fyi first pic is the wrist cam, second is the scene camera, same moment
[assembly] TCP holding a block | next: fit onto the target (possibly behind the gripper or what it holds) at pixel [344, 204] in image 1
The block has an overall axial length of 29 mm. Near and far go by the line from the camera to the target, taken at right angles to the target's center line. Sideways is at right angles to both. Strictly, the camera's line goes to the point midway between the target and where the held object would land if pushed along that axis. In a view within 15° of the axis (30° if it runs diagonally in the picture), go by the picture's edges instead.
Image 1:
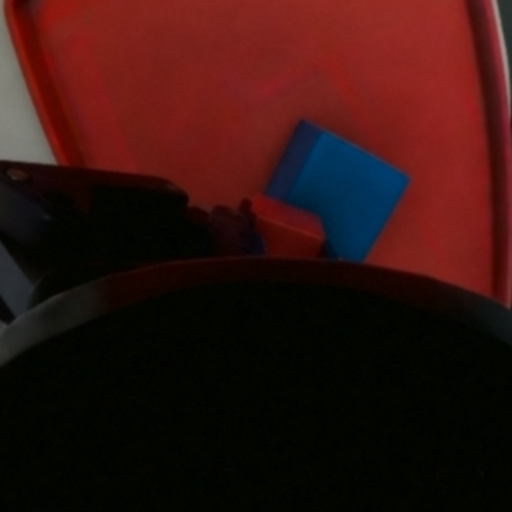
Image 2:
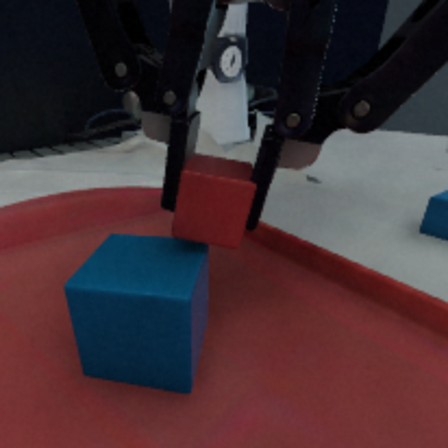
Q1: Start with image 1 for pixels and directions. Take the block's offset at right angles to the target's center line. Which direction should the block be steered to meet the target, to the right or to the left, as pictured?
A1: It should be steered to the right.
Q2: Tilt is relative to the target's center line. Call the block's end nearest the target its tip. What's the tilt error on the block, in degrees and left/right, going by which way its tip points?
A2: 5.4° right
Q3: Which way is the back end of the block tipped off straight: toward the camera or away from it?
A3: The back end is tipped toward the camera.
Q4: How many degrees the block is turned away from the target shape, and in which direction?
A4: 5.8° counterclockwise
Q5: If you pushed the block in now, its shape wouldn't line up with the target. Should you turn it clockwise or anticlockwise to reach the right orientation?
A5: Turn it clockwise.
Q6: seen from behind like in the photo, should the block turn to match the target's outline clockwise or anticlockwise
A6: clockwise
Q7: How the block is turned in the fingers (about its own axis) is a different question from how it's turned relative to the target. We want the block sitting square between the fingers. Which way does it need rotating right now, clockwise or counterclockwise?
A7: It needs rotating clockwise, by 8.0°.
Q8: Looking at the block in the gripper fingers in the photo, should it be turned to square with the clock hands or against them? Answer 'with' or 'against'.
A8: with
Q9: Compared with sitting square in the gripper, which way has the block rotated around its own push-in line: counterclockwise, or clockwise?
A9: It has rotated counterclockwise, by 8.0 degrees.
